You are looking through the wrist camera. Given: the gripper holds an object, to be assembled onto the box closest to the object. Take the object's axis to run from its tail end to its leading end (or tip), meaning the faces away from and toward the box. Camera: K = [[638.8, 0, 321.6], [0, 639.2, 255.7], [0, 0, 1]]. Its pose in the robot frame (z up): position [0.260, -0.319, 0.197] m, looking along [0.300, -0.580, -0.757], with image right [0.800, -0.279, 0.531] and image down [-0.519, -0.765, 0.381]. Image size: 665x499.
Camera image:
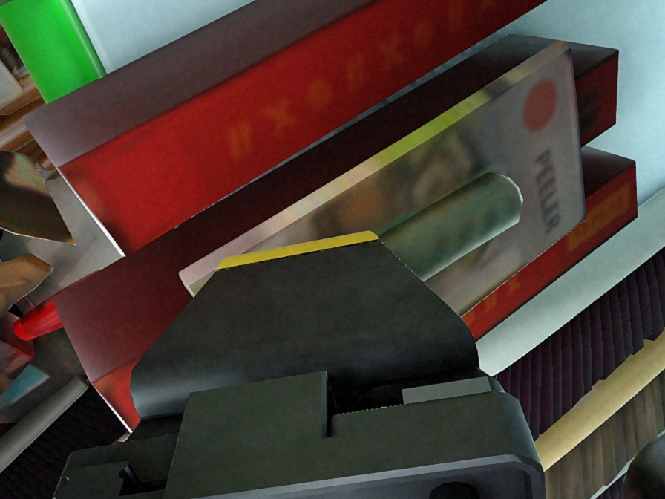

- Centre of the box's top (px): (406,228)
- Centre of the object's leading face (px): (417,233)
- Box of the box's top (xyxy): [92, 47, 619, 451]
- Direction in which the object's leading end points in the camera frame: [-0.52, -0.38, 0.77]
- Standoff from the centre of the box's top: 8 mm
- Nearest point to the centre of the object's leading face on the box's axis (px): (421,236)
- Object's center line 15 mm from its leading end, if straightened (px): (450,252)
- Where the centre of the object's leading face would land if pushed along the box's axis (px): (402,225)
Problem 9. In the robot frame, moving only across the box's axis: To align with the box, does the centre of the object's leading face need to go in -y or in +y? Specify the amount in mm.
-y, 2 mm
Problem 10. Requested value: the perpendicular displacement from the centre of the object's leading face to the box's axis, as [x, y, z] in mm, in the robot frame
[1.3, -1.9, 0.0]
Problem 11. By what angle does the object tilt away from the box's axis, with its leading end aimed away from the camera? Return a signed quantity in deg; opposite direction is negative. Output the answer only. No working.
+0.8
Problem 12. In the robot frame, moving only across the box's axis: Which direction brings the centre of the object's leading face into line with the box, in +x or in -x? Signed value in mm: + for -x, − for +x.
-1
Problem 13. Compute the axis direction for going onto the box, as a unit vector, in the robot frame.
[0.00, 0.00, -1.00]
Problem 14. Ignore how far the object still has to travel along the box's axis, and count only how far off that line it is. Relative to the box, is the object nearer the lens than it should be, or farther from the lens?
Nearer
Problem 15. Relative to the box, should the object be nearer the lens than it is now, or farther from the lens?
Farther
